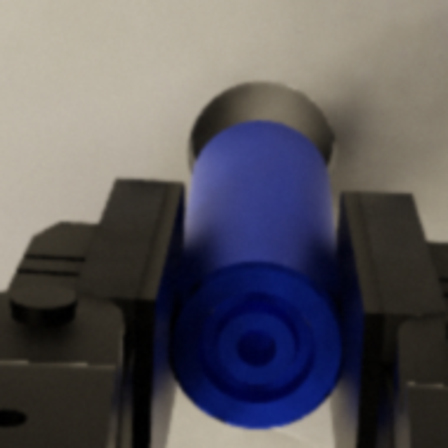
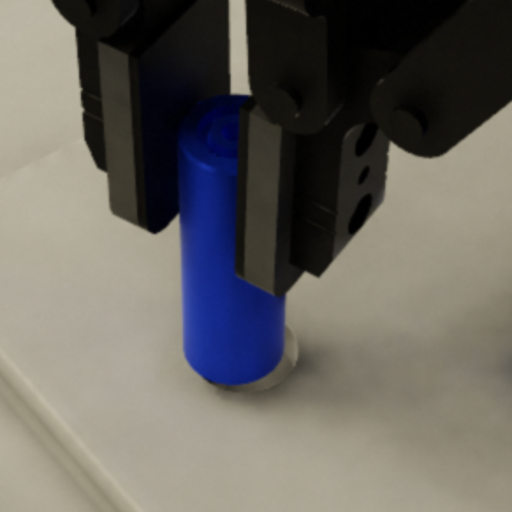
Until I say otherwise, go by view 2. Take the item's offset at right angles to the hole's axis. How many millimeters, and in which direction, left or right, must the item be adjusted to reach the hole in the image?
1.6 mm, right

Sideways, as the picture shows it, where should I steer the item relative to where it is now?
Further right

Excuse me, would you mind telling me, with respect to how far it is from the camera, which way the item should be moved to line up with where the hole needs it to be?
Farther from the camera
